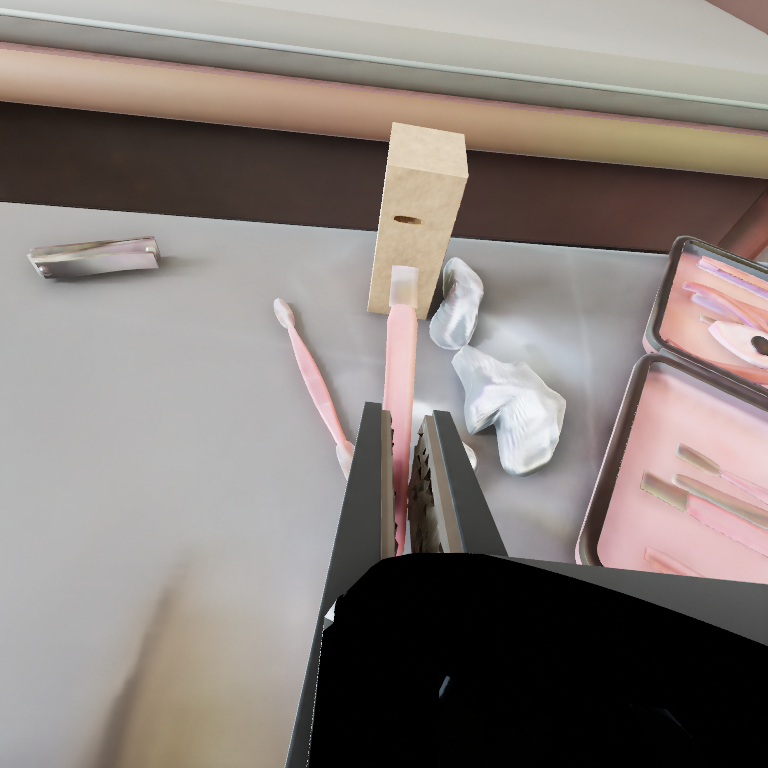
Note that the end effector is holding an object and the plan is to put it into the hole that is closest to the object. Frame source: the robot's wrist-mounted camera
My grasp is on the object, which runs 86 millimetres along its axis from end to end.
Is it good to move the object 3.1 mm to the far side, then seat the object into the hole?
No. That move goes the wrong way. Tilt the object's rear end 15° to the near side, pivoting on its leading end. Move the object 3.1 mm to the near side. Then push it straight in.
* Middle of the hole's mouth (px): (408, 220)
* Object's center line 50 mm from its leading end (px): (397, 419)
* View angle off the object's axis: 53°
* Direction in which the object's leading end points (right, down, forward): [0.06, -0.93, 0.37]
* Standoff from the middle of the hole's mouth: 21.6 mm
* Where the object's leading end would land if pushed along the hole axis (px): (407, 228)
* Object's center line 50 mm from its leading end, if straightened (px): (397, 396)
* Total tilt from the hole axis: 15°
